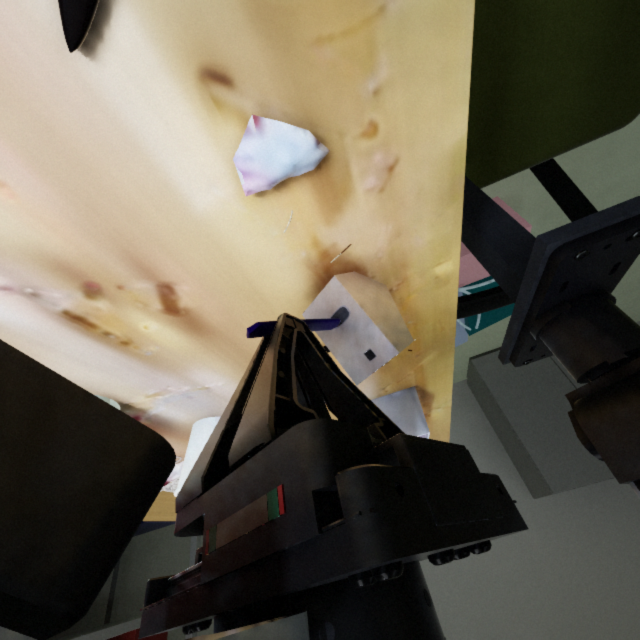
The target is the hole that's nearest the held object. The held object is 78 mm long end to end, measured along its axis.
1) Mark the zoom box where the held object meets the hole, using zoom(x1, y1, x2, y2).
zoom(280, 290, 380, 390)
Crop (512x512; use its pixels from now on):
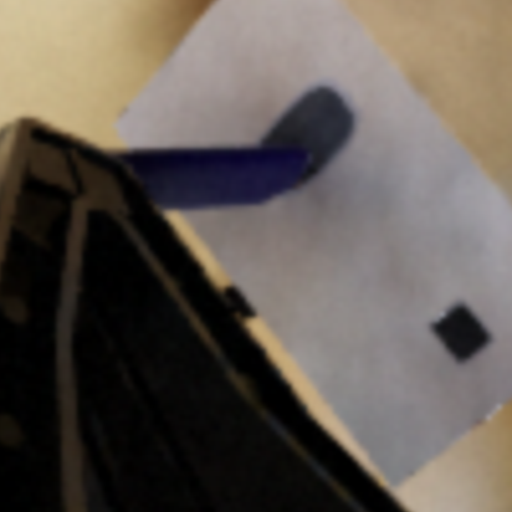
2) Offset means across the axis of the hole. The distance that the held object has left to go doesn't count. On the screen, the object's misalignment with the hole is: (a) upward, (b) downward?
(b) downward
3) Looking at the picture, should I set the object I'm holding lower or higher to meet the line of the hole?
higher
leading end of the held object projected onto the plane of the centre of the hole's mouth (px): (293, 173)
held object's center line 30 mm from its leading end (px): (160, 183)
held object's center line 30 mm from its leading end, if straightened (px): (155, 232)
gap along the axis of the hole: 0 mm
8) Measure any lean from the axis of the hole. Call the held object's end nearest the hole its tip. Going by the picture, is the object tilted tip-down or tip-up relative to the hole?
tip-down
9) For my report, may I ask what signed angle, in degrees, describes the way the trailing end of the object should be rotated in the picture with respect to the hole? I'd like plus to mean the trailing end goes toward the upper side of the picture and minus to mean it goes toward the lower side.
-10°
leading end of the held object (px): (292, 173)
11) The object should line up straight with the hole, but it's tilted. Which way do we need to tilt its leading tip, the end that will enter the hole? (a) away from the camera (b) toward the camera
b
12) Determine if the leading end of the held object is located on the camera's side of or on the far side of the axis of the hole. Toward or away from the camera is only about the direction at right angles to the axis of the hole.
far side
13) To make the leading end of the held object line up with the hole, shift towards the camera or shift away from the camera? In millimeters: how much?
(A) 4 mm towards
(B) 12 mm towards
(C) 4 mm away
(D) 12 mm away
A
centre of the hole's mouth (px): (304, 139)
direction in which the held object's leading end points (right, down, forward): [0.56, -0.02, 0.83]
